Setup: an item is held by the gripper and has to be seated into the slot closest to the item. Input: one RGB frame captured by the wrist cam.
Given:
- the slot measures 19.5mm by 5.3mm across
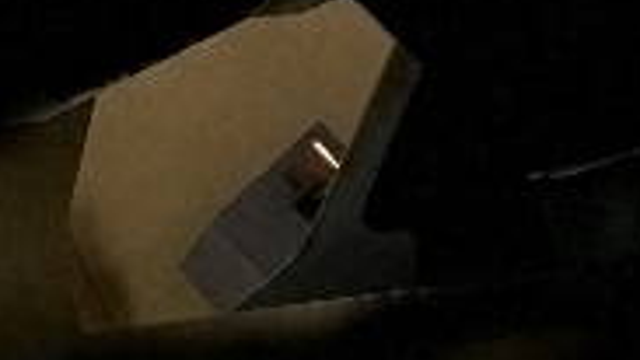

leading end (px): (316,209)
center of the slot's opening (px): (345,235)
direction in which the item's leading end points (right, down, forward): [-0.12, 0.18, 0.98]
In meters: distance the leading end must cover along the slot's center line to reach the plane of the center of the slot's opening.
Can't tell exactly when looking along the axis: about 0.000 to 0.009 m. A look from the side would help.
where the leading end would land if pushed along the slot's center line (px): (314,211)
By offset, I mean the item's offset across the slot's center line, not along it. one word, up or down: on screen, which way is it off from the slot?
up
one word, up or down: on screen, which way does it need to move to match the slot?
down
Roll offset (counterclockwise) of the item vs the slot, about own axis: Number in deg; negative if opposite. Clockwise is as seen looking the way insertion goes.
1
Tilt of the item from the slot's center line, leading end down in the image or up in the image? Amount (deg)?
Hard to tell from this view: somewhere between 27° up and 7° down. A closer look or another angle would help.
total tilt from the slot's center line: 2°
